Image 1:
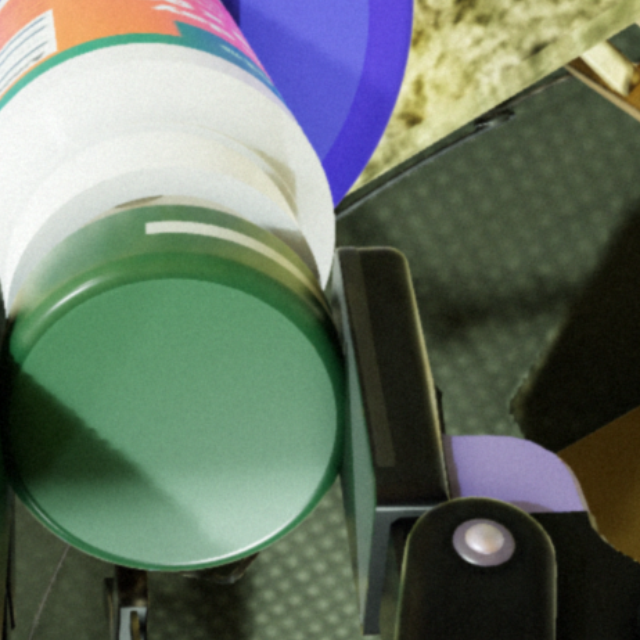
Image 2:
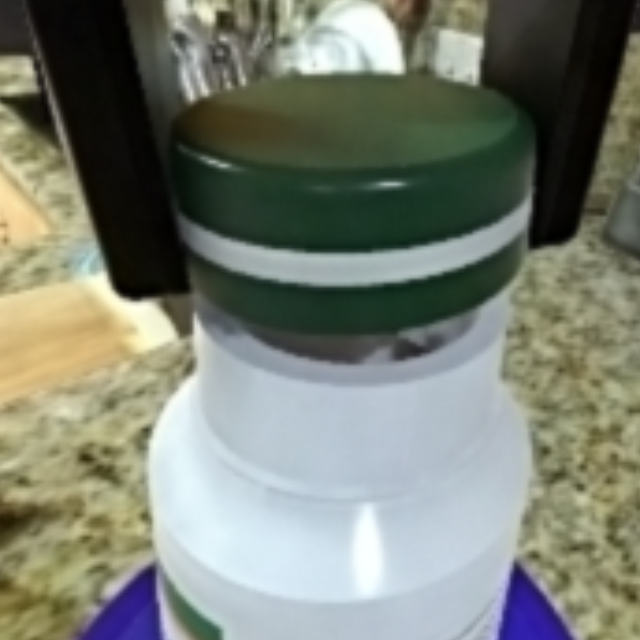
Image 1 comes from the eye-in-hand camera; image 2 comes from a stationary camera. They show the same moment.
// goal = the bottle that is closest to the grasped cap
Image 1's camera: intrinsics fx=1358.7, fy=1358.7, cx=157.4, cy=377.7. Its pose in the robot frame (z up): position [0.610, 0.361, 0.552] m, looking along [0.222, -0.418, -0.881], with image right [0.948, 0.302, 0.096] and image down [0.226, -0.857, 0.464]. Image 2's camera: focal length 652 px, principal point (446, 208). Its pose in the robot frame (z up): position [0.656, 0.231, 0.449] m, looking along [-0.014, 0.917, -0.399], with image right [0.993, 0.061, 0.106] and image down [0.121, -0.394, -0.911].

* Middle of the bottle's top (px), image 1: (166, 319)
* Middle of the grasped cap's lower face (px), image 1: (170, 362)
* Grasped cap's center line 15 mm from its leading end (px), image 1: (172, 428)
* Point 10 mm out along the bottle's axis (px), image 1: (175, 357)
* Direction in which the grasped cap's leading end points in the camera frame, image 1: [-0.01, -0.47, 0.88]
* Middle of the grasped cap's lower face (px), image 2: (359, 236)
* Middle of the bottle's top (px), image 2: (357, 285)
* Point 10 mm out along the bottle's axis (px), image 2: (361, 211)
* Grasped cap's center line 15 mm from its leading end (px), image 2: (355, 110)
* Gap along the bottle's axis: 7.6 mm
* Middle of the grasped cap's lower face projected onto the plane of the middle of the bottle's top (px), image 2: (356, 293)
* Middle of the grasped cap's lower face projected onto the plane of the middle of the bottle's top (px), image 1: (163, 333)

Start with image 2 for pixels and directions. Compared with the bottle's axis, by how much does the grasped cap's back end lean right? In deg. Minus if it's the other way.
-5

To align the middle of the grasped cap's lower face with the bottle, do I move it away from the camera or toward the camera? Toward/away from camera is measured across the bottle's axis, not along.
Away

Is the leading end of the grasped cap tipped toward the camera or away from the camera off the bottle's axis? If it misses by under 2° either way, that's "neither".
neither

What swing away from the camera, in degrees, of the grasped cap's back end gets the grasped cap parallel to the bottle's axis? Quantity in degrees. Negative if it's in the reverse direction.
1

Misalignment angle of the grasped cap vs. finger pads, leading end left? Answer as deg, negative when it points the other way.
0
